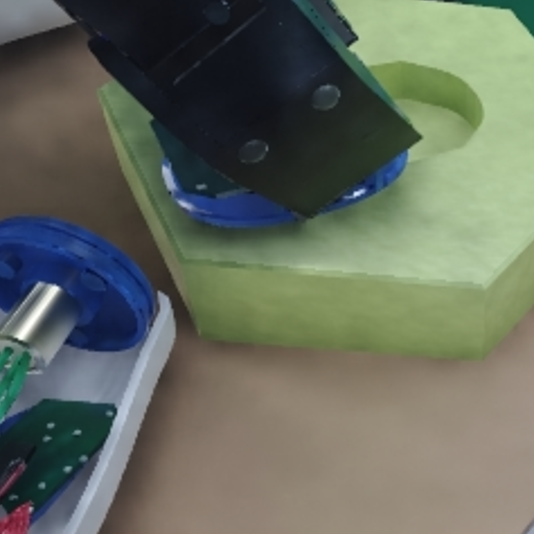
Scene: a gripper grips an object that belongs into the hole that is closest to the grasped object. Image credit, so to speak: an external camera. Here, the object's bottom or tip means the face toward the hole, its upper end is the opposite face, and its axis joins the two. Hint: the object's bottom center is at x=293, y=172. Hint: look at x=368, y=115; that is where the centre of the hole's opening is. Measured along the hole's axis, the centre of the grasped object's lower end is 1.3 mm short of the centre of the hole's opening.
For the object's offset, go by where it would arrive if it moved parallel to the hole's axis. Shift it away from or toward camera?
Away
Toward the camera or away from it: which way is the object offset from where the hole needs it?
Toward
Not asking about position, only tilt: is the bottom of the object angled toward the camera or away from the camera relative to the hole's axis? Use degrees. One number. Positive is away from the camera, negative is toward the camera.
0
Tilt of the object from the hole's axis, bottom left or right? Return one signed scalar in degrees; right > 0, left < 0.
0
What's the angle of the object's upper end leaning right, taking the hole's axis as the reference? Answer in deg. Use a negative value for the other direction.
0
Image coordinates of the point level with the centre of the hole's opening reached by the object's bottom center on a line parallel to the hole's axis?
x=293, y=178
